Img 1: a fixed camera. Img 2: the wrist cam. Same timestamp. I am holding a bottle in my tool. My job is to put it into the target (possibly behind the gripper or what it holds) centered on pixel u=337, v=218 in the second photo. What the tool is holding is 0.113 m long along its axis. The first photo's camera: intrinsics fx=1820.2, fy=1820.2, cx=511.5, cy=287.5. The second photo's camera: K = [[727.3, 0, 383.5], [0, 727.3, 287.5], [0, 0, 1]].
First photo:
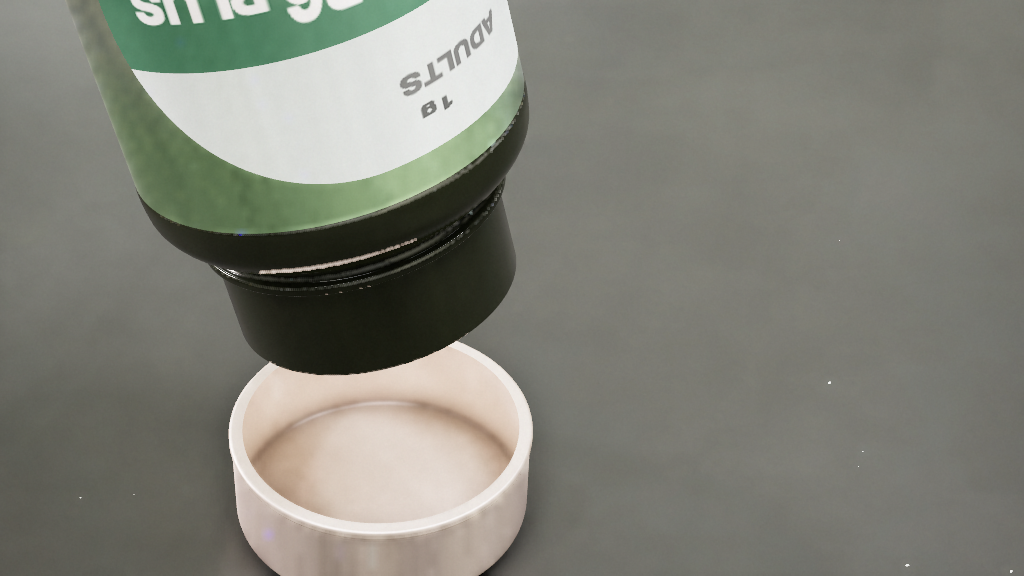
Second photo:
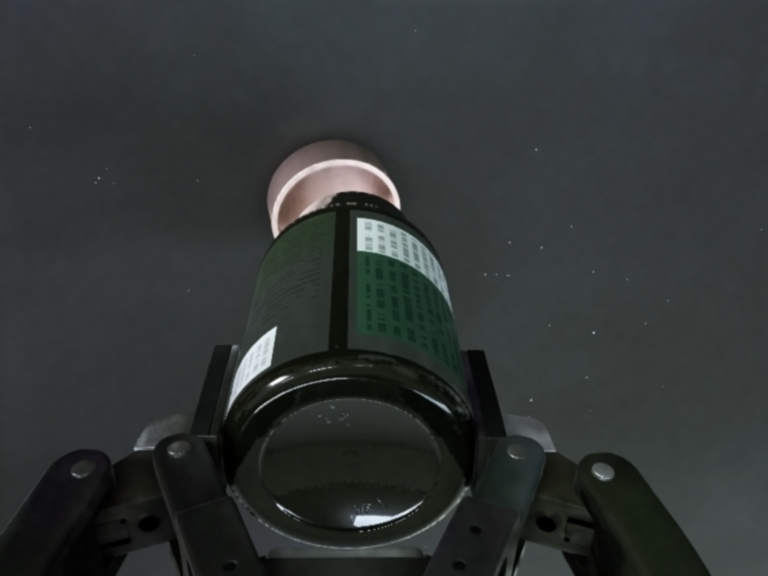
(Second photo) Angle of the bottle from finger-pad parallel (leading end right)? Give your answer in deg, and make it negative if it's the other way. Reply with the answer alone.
0
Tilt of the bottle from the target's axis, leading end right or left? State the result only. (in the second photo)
right
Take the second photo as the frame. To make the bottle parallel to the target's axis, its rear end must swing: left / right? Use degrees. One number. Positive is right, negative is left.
10
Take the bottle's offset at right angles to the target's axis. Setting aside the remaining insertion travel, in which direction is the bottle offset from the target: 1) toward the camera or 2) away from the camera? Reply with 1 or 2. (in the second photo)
1
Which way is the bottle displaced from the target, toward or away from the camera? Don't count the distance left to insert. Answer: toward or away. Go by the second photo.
toward
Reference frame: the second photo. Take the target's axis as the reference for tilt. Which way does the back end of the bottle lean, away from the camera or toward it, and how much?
Toward the camera, 10 degrees.
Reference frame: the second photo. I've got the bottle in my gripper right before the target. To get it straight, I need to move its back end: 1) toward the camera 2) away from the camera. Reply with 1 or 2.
2
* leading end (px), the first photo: [378, 287]
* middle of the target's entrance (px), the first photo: [381, 424]
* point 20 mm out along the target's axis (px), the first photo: [380, 337]
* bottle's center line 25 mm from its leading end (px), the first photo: [340, 162]
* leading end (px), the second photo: [352, 249]
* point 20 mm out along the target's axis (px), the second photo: [347, 245]
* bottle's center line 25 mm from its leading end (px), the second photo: [352, 283]
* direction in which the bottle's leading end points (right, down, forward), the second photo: [-0.03, -0.52, 0.85]
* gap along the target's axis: 0.0279 m
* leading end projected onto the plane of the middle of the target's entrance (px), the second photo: [338, 210]
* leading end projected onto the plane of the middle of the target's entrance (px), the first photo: [379, 410]
